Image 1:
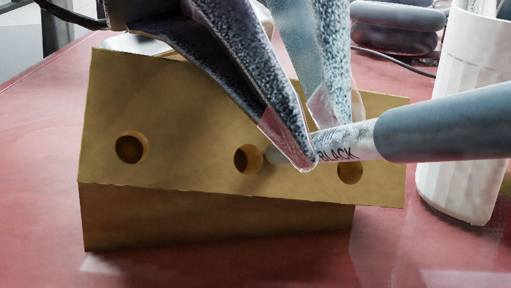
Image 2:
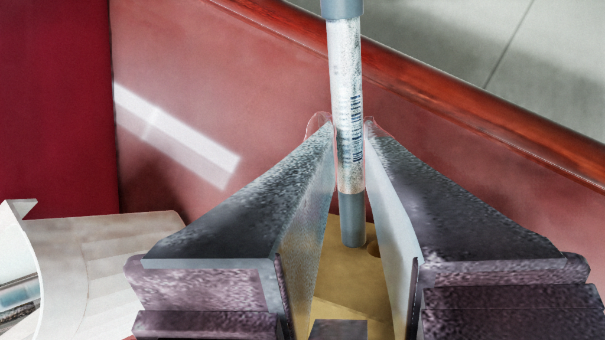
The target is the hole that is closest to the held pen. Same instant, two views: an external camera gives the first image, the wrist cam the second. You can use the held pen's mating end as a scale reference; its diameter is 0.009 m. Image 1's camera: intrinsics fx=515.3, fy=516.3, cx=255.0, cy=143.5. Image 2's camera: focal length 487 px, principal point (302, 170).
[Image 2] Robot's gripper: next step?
Move the held pen 9.9 mm to the right and 1.5 mm toward the viewer. Then slide it straight in.
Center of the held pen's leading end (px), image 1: (276, 153)
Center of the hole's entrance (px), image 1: (248, 159)
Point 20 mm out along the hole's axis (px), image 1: (267, 156)
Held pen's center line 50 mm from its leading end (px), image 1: (338, 144)
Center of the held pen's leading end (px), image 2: (353, 241)
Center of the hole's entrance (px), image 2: (382, 248)
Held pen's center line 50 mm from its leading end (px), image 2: (347, 109)
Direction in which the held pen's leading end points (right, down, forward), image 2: [0.09, 0.88, 0.47]
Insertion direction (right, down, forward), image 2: [0.11, 0.88, 0.46]
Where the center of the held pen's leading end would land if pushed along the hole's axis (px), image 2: (354, 246)
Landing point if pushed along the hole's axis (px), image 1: (274, 153)
